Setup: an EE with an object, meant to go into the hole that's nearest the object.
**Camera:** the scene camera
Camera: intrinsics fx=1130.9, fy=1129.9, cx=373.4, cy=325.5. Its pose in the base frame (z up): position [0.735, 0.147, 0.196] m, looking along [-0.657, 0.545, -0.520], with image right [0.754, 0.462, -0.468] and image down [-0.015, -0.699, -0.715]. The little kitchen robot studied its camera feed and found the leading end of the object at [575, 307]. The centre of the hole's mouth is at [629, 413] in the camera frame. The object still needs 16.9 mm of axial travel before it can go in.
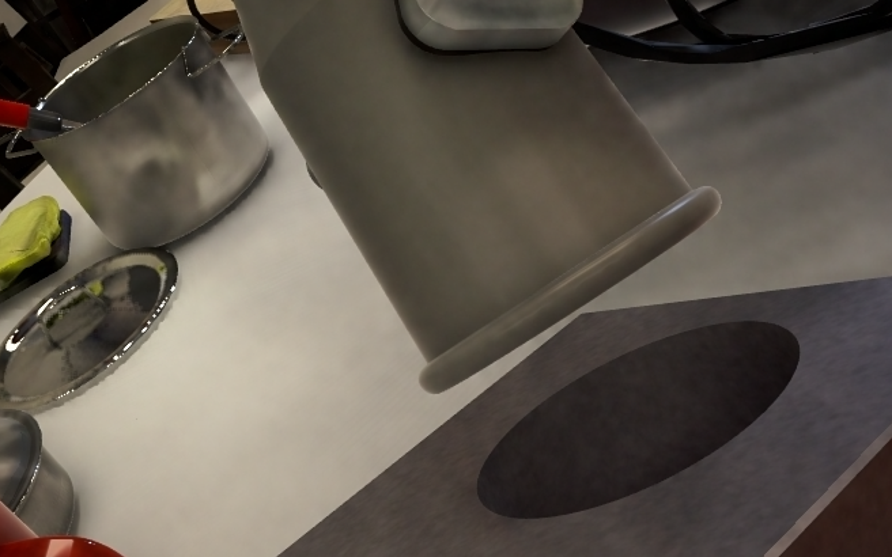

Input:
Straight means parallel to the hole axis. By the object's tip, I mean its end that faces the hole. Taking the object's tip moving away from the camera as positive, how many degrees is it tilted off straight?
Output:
-14°

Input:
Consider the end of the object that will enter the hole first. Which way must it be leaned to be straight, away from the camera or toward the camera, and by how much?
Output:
Away from the camera, 14°

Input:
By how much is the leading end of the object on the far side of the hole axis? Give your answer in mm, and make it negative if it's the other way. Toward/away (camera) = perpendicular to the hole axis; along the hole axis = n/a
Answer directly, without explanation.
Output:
+0.2

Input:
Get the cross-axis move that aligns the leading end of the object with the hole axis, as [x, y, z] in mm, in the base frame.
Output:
[-0.2, -0.4, 0.1]

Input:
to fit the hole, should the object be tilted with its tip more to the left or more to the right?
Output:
left

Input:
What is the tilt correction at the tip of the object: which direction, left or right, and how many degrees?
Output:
Left, 5°

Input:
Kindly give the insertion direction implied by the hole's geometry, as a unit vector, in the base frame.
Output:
[0.23, -0.25, -0.94]
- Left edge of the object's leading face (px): [432, 399]
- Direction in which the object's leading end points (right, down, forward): [0.54, 0.84, -0.05]
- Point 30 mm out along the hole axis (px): [526, 224]
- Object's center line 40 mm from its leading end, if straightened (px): [430, 40]
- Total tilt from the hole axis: 15°
